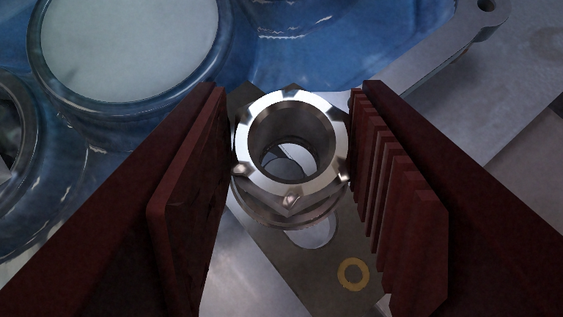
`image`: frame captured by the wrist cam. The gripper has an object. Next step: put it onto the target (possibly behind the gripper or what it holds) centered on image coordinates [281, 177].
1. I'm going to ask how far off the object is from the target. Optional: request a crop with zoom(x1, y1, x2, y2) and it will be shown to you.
zoom(210, 70, 380, 240)
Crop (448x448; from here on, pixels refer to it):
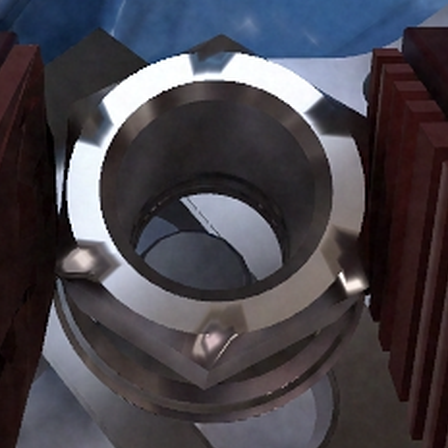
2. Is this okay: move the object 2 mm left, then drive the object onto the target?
Yes. It's already straight, so go ahead.
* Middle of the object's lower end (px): (208, 264)
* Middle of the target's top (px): (190, 283)
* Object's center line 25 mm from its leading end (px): (216, 186)
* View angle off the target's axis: 13°
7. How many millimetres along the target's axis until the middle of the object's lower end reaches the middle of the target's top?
Unclear from nearly end-on: about 4 to 15 mm. A side view would help.
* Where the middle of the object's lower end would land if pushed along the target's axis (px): (207, 291)
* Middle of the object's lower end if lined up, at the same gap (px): (189, 255)
